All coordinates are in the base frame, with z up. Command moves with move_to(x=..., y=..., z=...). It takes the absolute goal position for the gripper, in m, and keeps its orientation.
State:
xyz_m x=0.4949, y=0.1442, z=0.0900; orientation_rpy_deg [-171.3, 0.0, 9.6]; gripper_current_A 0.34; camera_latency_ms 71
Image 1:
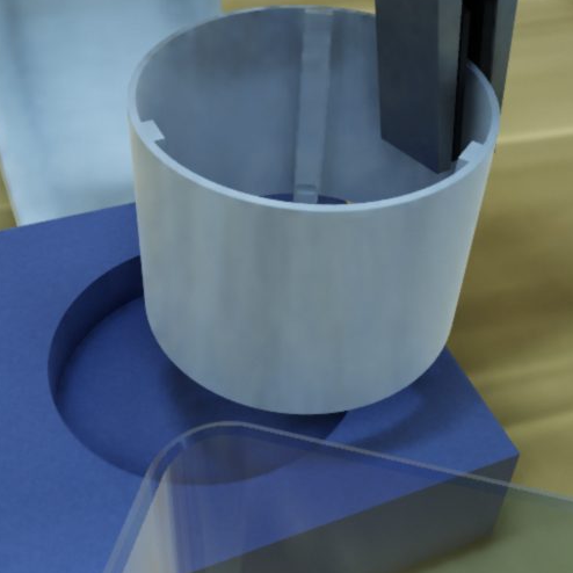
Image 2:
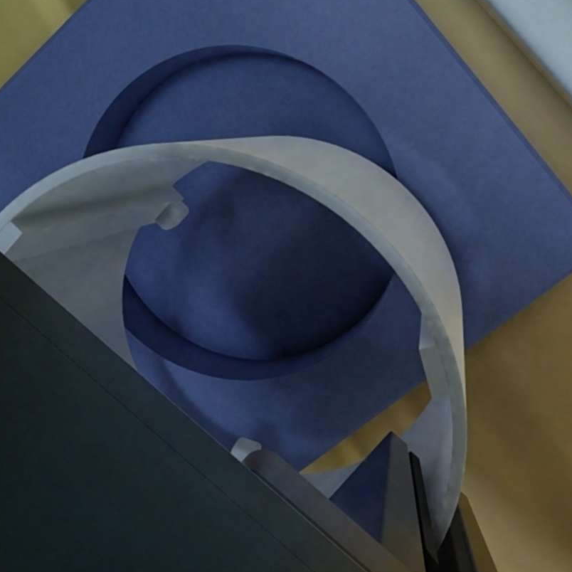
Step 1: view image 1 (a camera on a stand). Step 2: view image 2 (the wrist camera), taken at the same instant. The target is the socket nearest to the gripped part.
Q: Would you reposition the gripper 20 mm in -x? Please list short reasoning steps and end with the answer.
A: Now at x=0.4949, y=0.1442, z=0.0900
Move by x=-0.0200, y=0.0000, z=0.0000
x: 0.4949 - 0.0200 = 0.4749
y: 0.1442 + 0.0000 = 0.1442
z: 0.0900 + 0.0000 = 0.0900
Answer: move_to(x=0.4749, y=0.1442, z=0.0900)
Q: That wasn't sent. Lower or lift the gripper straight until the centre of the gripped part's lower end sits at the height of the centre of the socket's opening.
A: move_to(x=0.4949, y=0.1442, z=0.0747)
